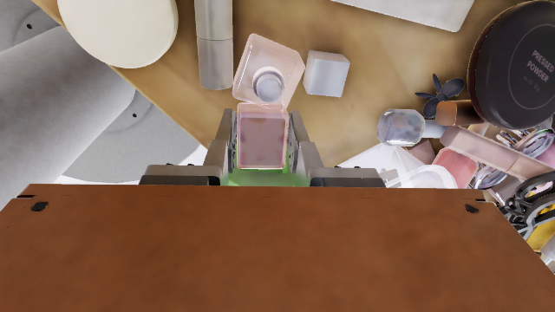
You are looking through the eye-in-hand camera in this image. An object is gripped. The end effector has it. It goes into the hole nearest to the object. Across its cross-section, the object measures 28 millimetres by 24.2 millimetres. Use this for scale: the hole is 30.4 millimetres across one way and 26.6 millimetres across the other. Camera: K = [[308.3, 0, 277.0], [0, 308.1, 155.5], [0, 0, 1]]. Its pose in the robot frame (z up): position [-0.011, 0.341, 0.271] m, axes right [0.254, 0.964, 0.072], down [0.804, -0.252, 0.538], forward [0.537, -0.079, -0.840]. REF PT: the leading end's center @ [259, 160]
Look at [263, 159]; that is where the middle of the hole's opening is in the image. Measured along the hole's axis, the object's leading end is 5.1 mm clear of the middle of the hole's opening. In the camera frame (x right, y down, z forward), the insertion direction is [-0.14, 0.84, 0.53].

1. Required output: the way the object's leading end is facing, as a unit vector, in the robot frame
[0.93, -0.33, 0.13]
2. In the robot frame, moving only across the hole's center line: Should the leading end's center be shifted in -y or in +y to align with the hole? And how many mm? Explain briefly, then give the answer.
Move right ≈ 2.0 mm, along [0.39, 0.92, 0.10]
Move away from the camera ≈ 9.4 mm, along [0.04, 0.09, -0.99]
y: 2.0 × 0.92 + 9.4 × 0.09 = 2.7 mm
Answer: +y, 2.7 mm
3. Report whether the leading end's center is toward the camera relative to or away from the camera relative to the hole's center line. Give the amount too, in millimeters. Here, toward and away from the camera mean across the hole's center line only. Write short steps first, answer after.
Leading end at [259, 160], hole at [263, 159]
Gap along the axis ≈ 5.1 mm
Pushed straight in, it lands at [258, 167]
Its miss has a component of 8.2 px toward the camera
Scale that way ≈ 0.88 px/mm
Offset = 8.2 / 0.88 = 9.3 mm
Answer: Toward, 9.3 mm
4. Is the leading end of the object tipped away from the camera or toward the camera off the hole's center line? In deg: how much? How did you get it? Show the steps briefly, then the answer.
If it were straight, the object would be seen about 57° from end-on
It's seen about 64° from end-on
Its back end leans 64 - 57 = 7° away from the camera, so its leading end points toward the camera
Answer: Toward, 7°
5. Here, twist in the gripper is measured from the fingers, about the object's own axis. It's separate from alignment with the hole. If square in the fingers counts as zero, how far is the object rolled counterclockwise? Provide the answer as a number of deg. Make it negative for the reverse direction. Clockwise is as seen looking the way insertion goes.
+3
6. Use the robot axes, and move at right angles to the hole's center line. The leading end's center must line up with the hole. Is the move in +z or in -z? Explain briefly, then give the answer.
Move right ≈ 2.0 mm, along [0.39, 0.92, 0.10]
Move away from the camera ≈ 9.4 mm, along [0.04, 0.09, -0.99]
z: 2.0 × 0.1 + 9.4 × -0.99 = -9.1 mm
Answer: -z
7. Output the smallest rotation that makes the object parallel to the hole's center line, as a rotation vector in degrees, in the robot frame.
[3, 7, -3]
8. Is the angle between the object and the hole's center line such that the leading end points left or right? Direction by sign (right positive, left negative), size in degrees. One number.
+4
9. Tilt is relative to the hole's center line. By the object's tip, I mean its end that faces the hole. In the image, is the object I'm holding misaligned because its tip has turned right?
Yes
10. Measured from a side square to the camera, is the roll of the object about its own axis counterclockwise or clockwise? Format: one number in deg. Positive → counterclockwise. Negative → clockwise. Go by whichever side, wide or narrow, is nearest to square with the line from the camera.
+5
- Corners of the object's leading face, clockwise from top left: [236, 152], [279, 153], [285, 170], [236, 169]
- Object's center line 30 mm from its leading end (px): [262, 113]
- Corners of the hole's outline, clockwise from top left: [240, 147], [284, 151], [288, 173], [238, 170]
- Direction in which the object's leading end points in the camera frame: [-0.07, 0.91, 0.42]
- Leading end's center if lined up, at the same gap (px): [263, 153]
